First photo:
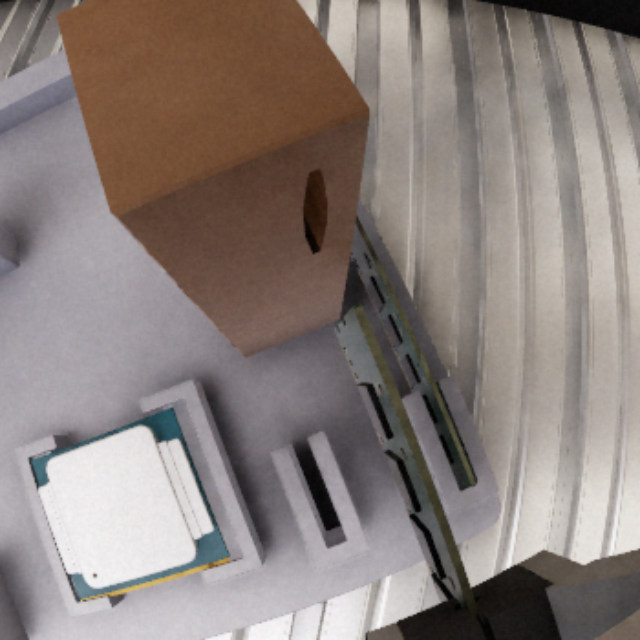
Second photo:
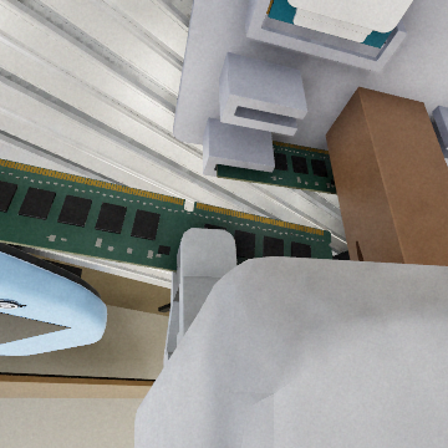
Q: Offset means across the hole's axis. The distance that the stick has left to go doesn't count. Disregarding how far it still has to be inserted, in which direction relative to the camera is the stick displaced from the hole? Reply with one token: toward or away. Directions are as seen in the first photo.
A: away

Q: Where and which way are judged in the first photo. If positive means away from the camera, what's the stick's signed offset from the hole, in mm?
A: +2 mm

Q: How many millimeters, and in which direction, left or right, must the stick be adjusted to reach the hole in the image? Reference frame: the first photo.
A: 2 mm, right

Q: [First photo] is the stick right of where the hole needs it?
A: no

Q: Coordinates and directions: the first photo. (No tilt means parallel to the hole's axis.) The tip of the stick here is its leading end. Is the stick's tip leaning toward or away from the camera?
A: It's leaning toward the camera.
